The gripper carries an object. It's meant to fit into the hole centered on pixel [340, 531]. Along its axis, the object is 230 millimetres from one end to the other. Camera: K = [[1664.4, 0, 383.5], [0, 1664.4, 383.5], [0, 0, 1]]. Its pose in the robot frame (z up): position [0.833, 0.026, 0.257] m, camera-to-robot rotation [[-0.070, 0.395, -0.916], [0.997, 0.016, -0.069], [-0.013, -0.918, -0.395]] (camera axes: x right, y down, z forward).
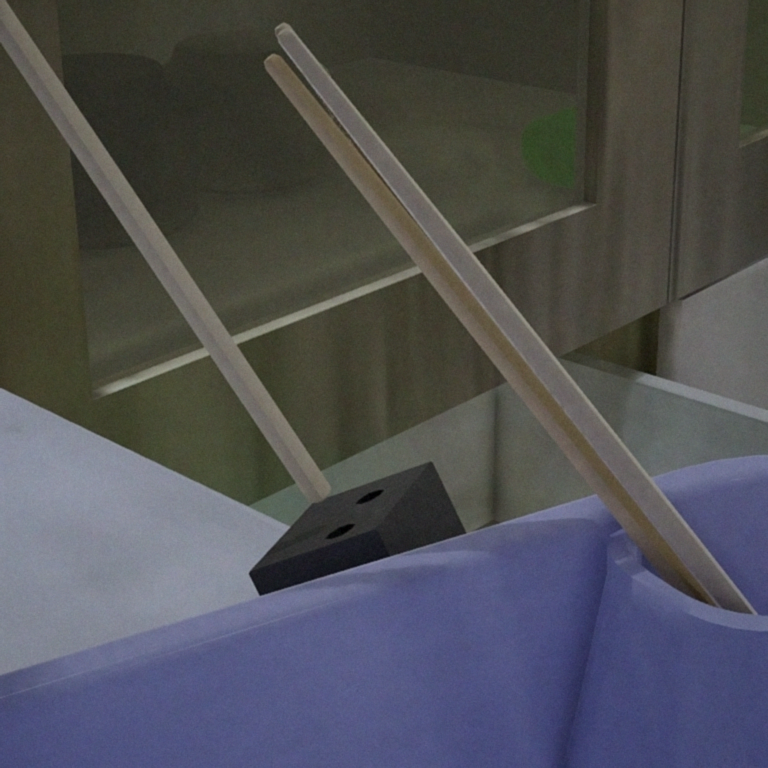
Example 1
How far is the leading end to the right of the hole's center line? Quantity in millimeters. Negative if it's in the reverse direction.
-0.4

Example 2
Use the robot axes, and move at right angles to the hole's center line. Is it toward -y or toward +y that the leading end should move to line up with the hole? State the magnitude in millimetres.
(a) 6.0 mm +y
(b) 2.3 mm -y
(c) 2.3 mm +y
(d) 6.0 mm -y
c

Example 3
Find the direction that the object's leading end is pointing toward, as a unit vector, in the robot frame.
[-0.04, 0.49, -0.87]

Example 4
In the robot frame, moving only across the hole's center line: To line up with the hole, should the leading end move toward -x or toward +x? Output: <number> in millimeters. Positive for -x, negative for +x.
-8.8

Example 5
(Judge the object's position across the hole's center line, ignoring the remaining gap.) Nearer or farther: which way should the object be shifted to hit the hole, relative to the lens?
Nearer

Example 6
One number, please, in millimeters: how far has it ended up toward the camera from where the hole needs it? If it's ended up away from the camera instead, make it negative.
-9.5 mm

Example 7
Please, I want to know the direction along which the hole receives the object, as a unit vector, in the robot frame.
[0.16, 0.43, -0.89]

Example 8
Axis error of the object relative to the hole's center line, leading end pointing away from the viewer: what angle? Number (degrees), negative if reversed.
9.8

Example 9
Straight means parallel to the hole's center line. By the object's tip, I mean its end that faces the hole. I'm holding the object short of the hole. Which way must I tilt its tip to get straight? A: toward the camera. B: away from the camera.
A

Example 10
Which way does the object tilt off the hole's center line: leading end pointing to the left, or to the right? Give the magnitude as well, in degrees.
Right, 6.9°

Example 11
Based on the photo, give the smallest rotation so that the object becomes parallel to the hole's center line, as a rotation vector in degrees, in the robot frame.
[-4, -10, -5]
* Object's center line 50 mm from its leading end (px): (208, 328)
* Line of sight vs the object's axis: 67.7°

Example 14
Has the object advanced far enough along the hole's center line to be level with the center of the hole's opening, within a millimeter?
No
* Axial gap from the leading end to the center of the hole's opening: 7.3 mm
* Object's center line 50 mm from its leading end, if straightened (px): (228, 309)
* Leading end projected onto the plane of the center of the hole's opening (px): (334, 523)
